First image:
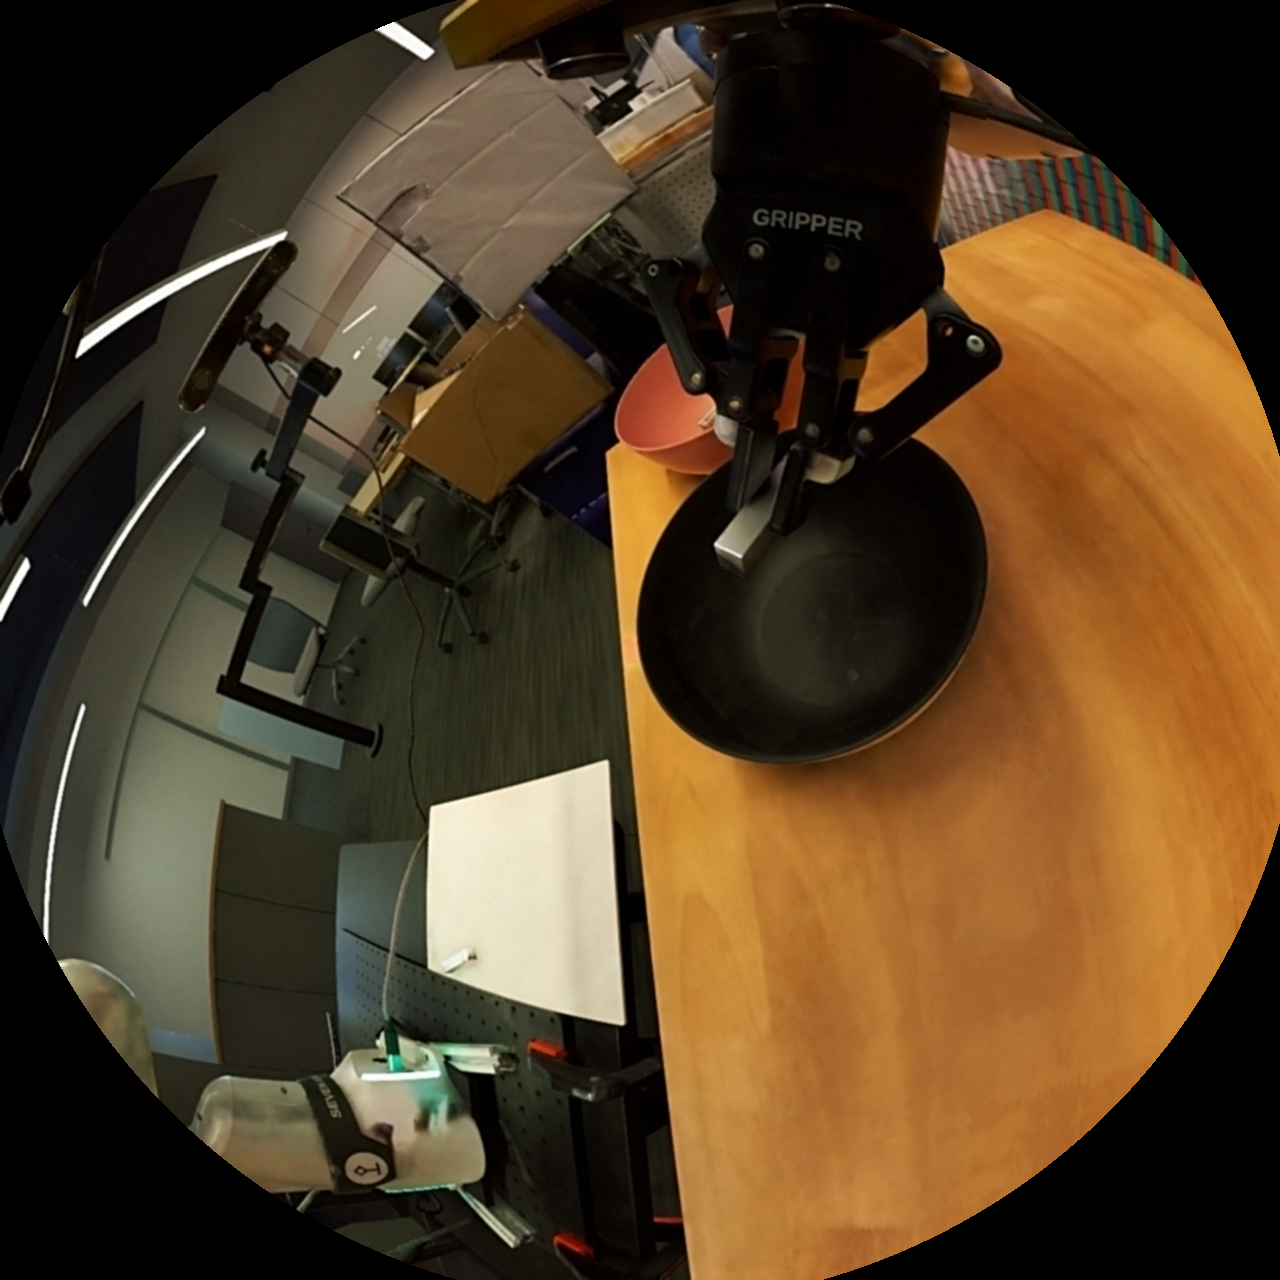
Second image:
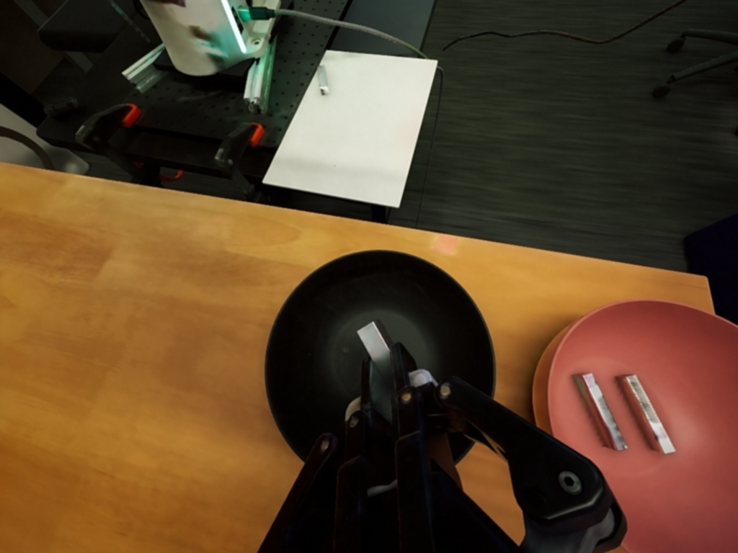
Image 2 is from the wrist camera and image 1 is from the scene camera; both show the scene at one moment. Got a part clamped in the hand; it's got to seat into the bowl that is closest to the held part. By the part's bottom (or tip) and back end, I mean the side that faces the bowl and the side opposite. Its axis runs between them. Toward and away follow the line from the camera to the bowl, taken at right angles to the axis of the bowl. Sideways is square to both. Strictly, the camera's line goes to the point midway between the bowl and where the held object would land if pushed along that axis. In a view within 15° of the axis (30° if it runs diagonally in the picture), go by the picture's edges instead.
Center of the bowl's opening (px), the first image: (787, 562)
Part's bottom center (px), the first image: (770, 523)
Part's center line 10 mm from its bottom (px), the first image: (768, 509)
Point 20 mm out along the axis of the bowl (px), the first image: (767, 538)
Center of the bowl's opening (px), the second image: (376, 353)
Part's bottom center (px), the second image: (392, 359)
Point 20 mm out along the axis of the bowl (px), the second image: (375, 351)
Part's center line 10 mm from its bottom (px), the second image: (390, 364)
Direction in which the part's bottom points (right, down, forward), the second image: [0.24, 0.01, 0.97]
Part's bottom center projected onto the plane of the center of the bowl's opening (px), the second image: (392, 360)
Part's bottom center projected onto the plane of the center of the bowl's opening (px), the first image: (784, 540)

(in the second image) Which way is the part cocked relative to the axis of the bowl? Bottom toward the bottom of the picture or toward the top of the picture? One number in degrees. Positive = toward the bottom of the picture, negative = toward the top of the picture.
-19

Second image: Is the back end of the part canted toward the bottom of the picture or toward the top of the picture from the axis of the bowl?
Down

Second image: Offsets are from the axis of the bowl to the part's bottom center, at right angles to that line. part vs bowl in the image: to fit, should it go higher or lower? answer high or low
high

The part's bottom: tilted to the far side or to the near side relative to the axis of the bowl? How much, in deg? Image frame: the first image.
Far side, 11°
